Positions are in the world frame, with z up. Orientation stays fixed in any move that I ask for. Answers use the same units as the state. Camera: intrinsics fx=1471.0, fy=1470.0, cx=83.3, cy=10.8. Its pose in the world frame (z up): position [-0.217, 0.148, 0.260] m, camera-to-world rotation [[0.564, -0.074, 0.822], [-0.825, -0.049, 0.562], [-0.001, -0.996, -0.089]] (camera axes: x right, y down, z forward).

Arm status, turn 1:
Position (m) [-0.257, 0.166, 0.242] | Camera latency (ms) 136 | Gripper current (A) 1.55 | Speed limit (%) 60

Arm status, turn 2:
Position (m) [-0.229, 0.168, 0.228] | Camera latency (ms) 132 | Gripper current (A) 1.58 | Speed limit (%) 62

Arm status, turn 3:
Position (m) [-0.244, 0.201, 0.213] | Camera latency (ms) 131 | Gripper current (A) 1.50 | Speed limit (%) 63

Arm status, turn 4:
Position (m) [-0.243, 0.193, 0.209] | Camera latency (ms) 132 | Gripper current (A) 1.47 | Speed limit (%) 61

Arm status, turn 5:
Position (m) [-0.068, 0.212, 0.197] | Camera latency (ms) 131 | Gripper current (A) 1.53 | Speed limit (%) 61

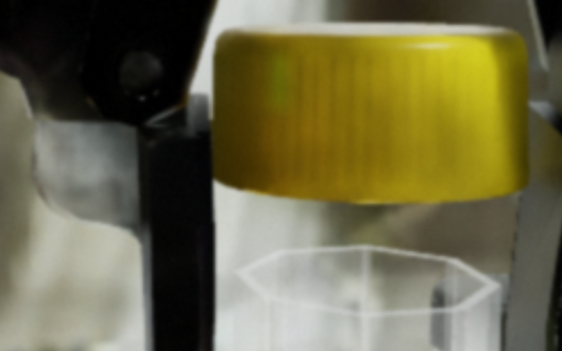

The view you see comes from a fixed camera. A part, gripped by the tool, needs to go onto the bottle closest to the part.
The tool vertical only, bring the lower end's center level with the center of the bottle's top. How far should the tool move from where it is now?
[0.000, 0.000, -0.011]
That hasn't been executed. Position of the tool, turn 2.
[-0.229, 0.168, 0.228]
